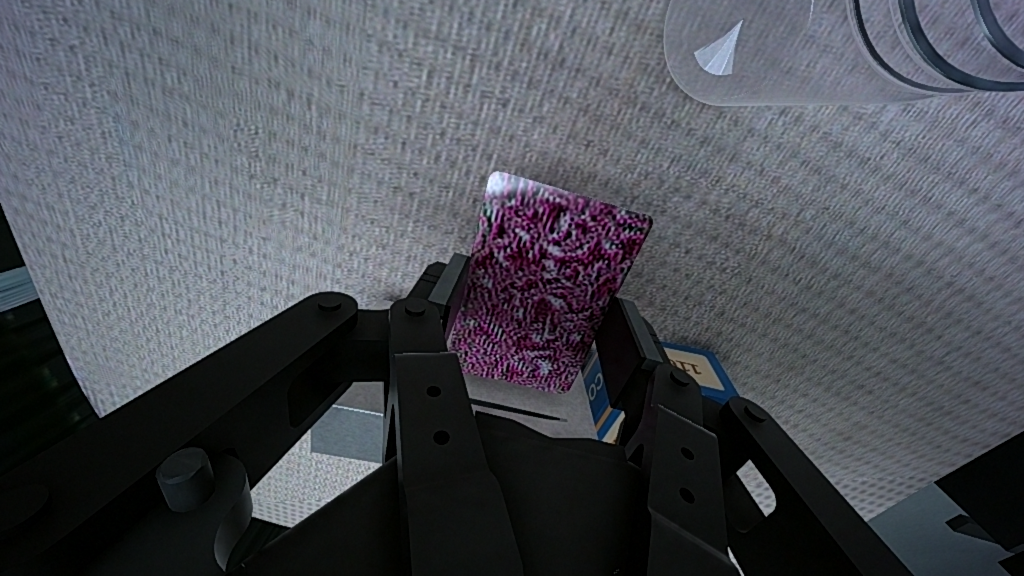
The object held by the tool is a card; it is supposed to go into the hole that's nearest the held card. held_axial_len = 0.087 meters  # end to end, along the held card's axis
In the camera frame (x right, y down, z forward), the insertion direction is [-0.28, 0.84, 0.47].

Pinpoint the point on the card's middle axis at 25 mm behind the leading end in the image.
(522, 339)

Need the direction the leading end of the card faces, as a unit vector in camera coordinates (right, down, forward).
[-0.26, 0.84, 0.47]

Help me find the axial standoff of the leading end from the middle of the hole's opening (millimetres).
7.9

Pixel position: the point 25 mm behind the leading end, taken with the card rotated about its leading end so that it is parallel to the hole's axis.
(523, 339)

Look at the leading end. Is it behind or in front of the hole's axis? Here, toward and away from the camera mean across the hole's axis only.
behind

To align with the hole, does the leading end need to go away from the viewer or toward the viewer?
toward

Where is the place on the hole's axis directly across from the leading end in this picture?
(501, 394)

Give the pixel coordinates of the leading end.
(507, 382)

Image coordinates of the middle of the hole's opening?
(497, 406)
